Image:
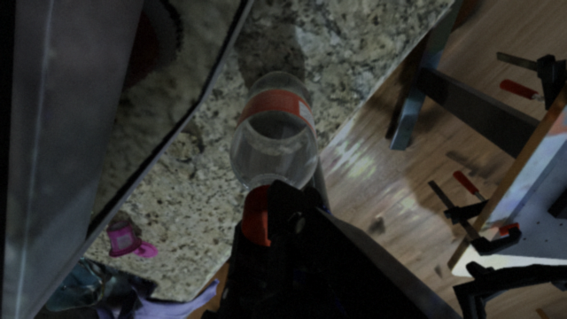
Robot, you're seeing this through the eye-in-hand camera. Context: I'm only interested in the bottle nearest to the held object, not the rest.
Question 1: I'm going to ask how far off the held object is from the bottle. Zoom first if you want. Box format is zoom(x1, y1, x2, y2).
zoom(210, 140, 310, 240)
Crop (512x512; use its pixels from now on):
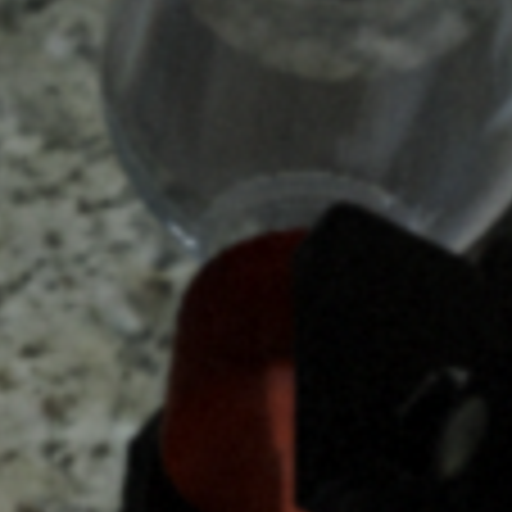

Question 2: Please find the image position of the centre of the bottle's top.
[307, 288]

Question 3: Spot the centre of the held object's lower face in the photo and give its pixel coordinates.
[305, 328]

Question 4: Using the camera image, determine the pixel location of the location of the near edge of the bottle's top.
[318, 179]

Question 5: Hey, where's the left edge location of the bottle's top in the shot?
[173, 276]

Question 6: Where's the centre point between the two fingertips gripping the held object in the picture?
[298, 336]

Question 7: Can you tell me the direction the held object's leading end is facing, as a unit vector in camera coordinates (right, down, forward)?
[-0.01, -0.55, 0.84]

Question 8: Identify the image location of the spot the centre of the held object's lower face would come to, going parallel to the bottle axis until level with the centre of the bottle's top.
[310, 275]

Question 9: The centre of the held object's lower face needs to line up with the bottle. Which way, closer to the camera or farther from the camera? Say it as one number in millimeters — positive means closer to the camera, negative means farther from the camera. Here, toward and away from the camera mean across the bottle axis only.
-2

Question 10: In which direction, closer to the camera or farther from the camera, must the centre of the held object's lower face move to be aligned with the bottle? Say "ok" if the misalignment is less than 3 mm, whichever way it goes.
ok

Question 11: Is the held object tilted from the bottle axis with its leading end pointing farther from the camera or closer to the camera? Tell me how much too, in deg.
1° closer
